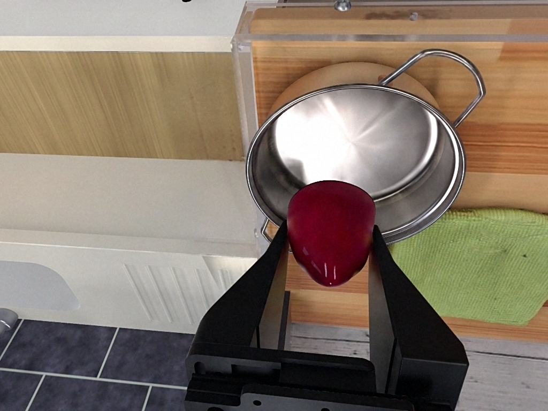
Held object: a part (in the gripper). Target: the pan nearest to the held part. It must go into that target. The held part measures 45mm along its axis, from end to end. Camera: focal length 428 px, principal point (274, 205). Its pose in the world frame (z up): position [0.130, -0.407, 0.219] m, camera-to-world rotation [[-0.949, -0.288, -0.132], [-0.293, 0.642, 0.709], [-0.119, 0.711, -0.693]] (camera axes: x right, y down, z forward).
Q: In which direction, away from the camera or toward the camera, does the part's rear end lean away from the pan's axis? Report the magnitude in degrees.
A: toward, 4 degrees

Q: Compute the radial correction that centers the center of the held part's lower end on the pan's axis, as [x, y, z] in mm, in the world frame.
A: [-1.2, -20.0, 0.0]

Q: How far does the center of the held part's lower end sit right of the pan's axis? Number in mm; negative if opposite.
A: -8.9

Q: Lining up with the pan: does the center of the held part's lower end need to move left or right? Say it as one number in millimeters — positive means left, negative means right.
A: -8.9

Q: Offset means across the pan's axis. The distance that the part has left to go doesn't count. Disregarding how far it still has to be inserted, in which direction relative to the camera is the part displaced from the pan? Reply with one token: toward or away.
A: away

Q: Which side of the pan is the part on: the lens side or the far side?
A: the far side

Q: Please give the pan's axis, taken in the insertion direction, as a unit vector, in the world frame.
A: [0.00, 0.00, -1.00]

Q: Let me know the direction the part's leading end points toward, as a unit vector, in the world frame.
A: [-0.03, 0.06, -1.00]

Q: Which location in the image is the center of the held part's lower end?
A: (331, 212)

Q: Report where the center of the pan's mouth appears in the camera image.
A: (350, 182)

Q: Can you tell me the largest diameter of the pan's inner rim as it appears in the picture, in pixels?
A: 213 px

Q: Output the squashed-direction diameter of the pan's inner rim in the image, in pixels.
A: 158 px

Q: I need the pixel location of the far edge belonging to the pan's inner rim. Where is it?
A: (348, 248)

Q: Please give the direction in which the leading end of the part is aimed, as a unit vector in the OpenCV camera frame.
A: [0.13, -0.66, 0.74]

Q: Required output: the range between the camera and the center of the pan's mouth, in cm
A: 20.0 cm

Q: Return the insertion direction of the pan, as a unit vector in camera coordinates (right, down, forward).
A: [0.12, -0.71, 0.69]

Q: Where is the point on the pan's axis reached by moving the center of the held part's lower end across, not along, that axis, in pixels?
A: (350, 185)

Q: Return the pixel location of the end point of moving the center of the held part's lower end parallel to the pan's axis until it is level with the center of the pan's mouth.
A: (331, 209)
